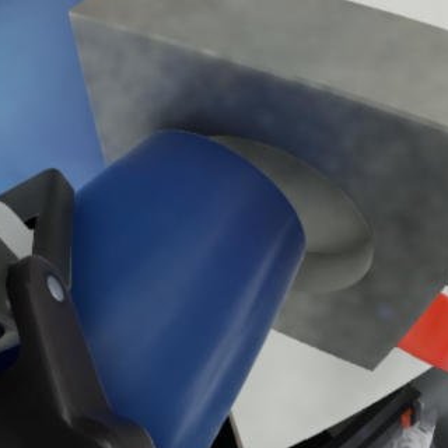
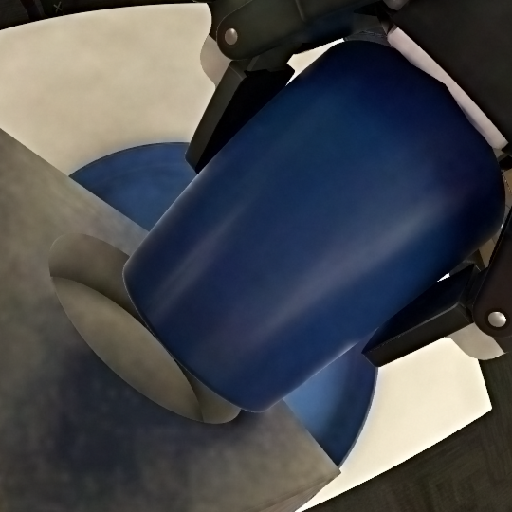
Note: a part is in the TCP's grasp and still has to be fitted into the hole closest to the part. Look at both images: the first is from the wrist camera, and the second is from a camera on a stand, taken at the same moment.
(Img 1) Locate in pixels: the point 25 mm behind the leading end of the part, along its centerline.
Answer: (166, 270)
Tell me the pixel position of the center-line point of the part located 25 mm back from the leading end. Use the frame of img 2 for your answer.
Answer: (258, 276)
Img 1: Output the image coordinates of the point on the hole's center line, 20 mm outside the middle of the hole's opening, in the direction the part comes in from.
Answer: (230, 279)
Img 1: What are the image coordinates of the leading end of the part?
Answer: (218, 204)
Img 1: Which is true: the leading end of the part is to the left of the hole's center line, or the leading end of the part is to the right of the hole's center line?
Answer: left
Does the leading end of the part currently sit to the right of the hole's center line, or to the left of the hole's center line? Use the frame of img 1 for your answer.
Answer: left
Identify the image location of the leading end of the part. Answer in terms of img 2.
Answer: (195, 337)
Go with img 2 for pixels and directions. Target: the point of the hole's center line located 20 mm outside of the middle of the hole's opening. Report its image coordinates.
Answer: (203, 266)
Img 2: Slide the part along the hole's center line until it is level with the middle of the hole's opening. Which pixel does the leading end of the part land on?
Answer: (189, 343)
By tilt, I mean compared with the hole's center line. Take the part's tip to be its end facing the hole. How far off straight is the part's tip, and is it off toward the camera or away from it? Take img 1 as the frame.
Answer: 3°, toward the camera
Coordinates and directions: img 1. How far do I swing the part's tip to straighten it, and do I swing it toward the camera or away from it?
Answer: 3°, away from the camera
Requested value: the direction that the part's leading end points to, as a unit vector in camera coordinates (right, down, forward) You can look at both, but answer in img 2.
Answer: [-0.73, 0.69, -0.07]
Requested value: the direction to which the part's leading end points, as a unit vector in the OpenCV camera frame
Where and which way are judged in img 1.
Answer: [0.58, -0.62, 0.53]
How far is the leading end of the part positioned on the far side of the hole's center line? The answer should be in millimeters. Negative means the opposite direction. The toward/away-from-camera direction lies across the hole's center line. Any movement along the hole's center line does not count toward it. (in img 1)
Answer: -1.0
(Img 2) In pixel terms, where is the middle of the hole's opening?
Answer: (152, 320)
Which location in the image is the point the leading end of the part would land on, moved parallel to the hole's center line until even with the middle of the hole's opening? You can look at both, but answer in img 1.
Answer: (222, 198)
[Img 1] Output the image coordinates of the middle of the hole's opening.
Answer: (262, 224)
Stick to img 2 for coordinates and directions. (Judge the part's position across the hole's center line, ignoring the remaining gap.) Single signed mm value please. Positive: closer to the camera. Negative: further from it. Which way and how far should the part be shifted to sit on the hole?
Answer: 7.5
